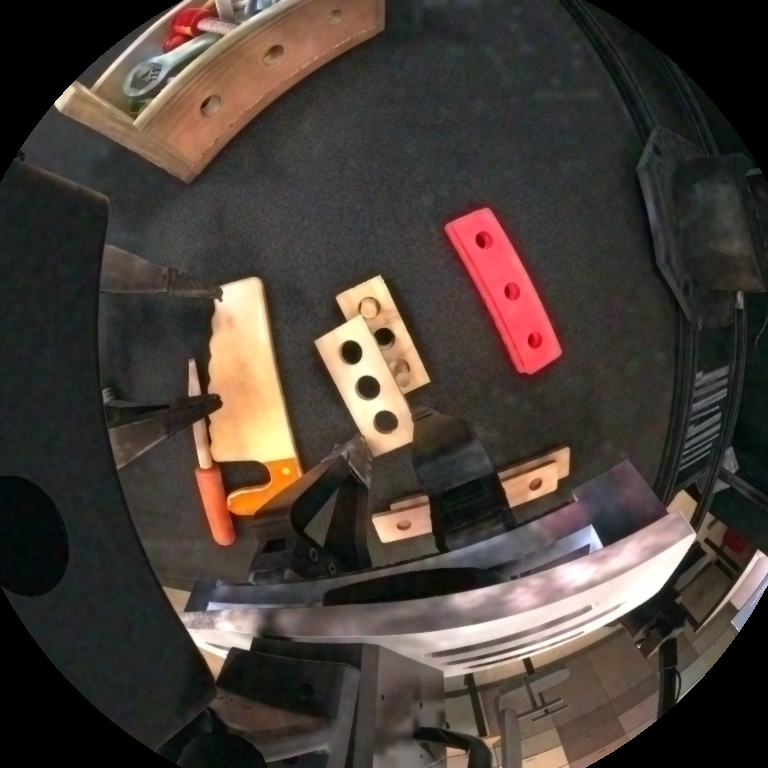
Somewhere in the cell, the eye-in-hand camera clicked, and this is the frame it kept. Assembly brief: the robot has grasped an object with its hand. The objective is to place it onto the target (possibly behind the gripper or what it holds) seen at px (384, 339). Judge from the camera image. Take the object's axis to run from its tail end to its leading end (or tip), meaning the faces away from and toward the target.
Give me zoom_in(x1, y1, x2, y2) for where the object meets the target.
zoom_in(240, 250, 580, 590)
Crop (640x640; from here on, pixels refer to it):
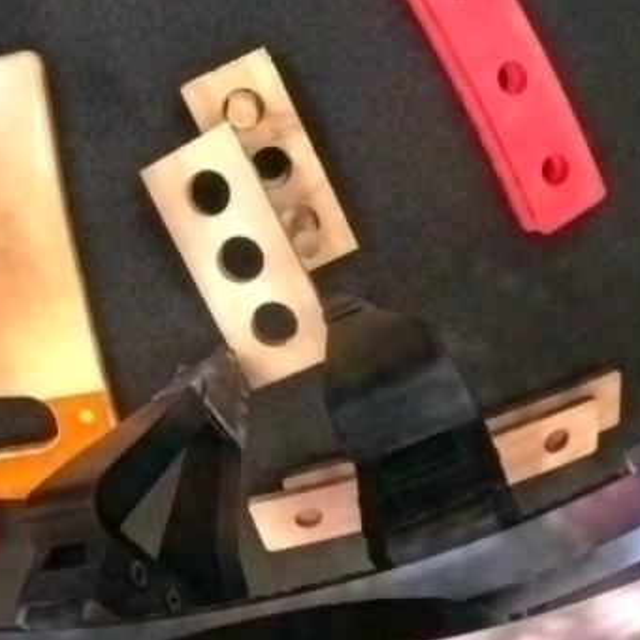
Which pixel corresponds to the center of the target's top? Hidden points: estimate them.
(271, 168)
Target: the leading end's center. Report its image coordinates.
(244, 257)
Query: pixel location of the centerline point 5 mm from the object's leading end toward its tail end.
(240, 261)
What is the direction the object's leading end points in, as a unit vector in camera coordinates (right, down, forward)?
[0.18, -0.19, 0.97]
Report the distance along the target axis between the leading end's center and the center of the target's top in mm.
Unclear from nearly end-on: probably 6 to 24 mm. A look from the side would help.
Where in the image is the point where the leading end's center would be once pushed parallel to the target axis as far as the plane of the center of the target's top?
(245, 240)
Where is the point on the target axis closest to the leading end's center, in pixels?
(273, 176)
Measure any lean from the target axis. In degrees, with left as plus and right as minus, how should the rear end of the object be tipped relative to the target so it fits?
-11.6°
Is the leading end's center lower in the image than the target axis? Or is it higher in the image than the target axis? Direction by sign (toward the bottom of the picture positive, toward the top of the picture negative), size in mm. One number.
22
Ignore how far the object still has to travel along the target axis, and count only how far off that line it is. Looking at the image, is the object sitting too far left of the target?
Yes
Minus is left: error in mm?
-8 mm
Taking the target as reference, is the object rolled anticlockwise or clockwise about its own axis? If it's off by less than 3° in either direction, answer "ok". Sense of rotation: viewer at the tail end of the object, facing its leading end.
ok
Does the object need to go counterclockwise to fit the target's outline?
No
